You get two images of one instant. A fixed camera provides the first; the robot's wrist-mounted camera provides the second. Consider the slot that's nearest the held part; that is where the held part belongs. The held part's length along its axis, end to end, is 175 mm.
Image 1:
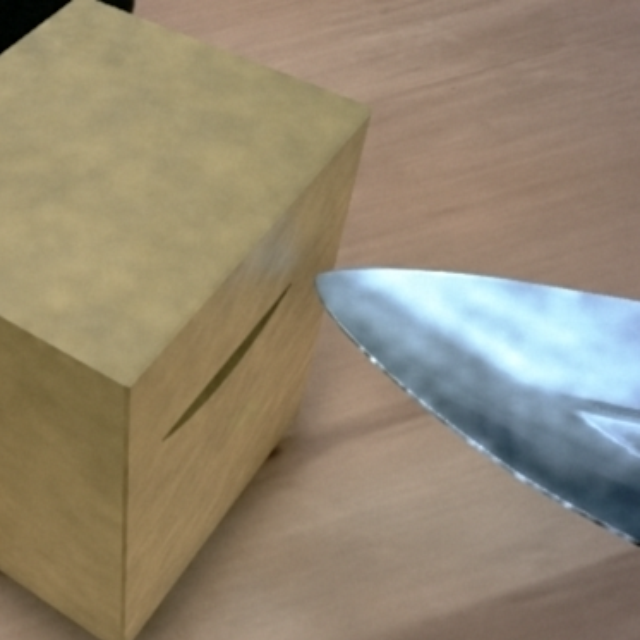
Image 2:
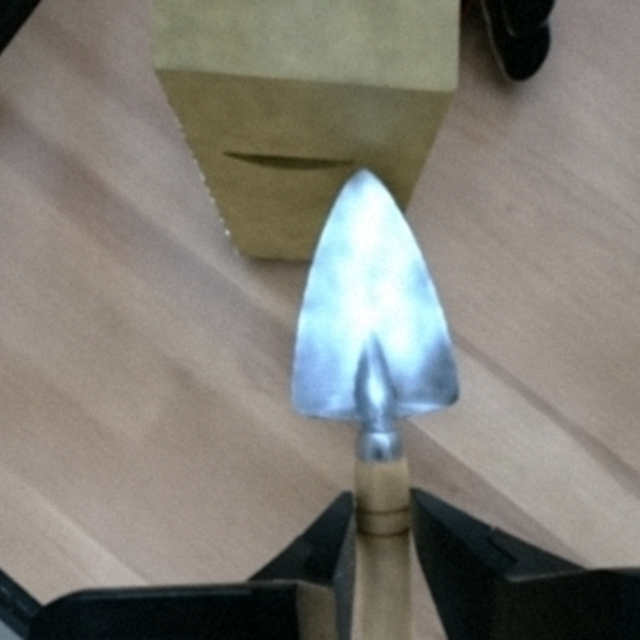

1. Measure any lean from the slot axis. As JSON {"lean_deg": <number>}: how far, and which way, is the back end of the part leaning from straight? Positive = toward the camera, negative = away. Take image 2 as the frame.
{"lean_deg": -5.1}

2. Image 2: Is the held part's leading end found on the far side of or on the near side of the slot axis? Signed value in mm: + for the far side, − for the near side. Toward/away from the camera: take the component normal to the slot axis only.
-3.5
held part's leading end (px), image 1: [315, 278]
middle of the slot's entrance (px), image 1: [229, 366]
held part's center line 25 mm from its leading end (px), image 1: [456, 343]
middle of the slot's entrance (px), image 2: [290, 163]
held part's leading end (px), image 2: [362, 169]
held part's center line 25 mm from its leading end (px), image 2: [367, 256]
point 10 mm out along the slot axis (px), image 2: [289, 195]
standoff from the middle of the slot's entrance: 3.2 mm
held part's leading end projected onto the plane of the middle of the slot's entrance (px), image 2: [363, 158]
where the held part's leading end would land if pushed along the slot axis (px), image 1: [298, 270]

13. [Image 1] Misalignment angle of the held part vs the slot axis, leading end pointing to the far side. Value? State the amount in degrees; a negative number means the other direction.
-7.2
